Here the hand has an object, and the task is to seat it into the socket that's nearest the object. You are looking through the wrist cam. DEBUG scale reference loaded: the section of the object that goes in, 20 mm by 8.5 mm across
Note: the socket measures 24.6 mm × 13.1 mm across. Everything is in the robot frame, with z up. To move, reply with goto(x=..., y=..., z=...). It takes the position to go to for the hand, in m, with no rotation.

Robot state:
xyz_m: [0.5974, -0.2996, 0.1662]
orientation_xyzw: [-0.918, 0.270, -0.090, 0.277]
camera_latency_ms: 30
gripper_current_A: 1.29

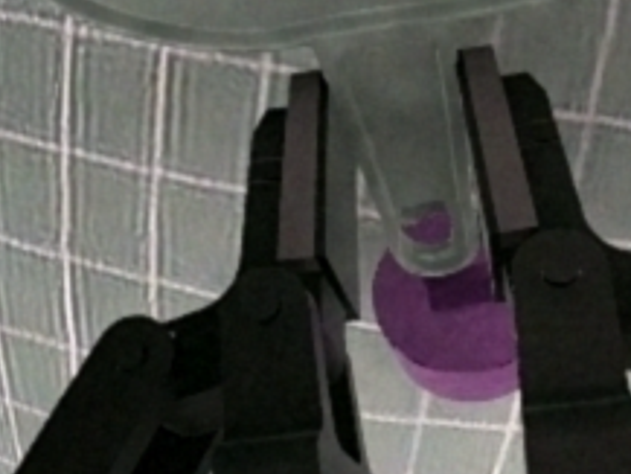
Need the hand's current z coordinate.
0.1662 m
